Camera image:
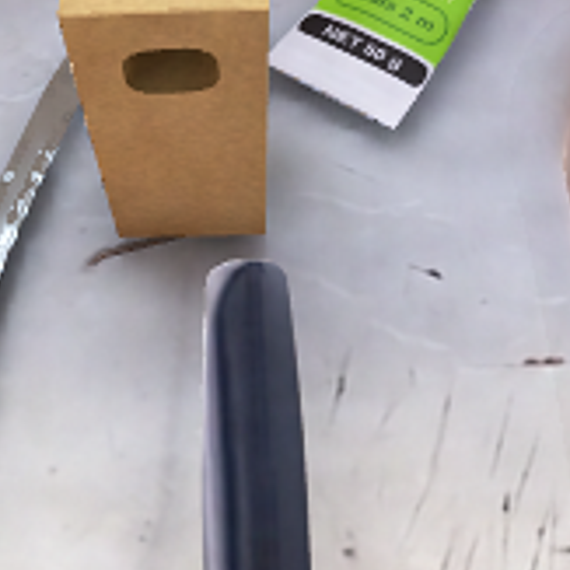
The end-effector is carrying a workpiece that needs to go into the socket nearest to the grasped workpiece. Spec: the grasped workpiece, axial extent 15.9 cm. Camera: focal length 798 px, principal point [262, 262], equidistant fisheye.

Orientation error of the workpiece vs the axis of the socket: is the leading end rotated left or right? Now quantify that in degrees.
Left, 1 degree
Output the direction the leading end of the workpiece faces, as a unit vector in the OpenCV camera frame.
[-0.03, -0.87, 0.49]
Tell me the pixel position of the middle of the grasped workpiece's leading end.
[247, 264]
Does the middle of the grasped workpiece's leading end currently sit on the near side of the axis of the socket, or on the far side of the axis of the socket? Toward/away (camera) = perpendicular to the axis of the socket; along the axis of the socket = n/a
Far side
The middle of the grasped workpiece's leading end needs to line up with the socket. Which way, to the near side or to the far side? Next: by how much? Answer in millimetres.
Near side, 8.2 mm
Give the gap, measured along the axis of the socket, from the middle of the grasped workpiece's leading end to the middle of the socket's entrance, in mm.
31.4 mm
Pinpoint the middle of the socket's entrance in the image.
[170, 71]
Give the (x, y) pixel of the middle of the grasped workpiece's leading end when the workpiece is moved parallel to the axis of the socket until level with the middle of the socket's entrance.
[245, 105]
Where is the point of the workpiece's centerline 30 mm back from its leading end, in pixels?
[252, 457]
